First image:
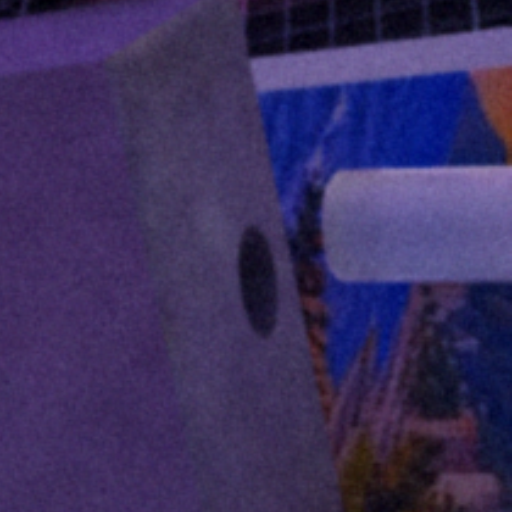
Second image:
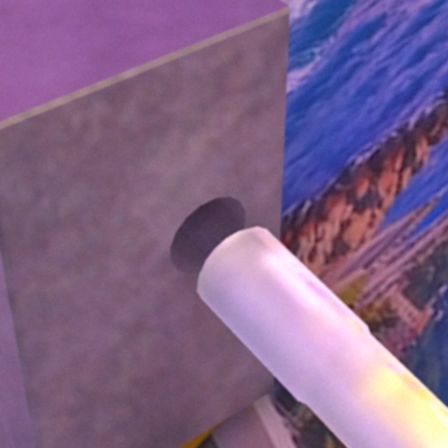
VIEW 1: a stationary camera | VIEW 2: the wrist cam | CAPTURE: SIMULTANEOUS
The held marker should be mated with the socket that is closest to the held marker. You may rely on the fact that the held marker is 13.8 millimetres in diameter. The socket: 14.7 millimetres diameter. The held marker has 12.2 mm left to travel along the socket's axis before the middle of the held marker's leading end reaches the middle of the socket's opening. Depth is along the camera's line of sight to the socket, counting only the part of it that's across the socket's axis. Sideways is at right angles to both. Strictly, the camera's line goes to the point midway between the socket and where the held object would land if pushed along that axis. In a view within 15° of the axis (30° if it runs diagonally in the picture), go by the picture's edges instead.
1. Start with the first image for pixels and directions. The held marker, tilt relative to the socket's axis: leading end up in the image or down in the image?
up
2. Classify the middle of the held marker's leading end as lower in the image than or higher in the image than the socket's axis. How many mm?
higher, 6.1 mm
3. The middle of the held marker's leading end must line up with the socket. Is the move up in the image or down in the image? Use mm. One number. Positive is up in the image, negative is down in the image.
-6.1
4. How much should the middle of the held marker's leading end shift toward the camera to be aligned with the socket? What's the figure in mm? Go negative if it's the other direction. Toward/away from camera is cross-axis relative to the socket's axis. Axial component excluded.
-6.6
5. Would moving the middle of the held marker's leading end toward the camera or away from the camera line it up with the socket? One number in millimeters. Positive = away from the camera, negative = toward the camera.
6.6
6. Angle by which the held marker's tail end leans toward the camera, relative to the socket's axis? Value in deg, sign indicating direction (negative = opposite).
-5.0
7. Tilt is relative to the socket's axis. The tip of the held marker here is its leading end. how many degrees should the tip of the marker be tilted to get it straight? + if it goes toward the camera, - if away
-5.0°
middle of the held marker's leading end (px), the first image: x=330, y=225
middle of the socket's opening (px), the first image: x=258, y=281
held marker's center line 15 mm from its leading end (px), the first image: x=456, y=223
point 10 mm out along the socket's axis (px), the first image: x=334, y=274
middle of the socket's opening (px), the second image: x=208, y=235
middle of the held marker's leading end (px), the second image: x=229, y=258
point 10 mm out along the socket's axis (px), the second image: x=245, y=272
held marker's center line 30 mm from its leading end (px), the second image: x=370, y=400
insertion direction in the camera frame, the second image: [-0.60, -0.51, 0.62]
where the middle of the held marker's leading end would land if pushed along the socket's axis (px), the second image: x=182, y=212
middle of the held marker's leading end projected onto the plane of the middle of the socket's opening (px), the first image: x=236, y=235
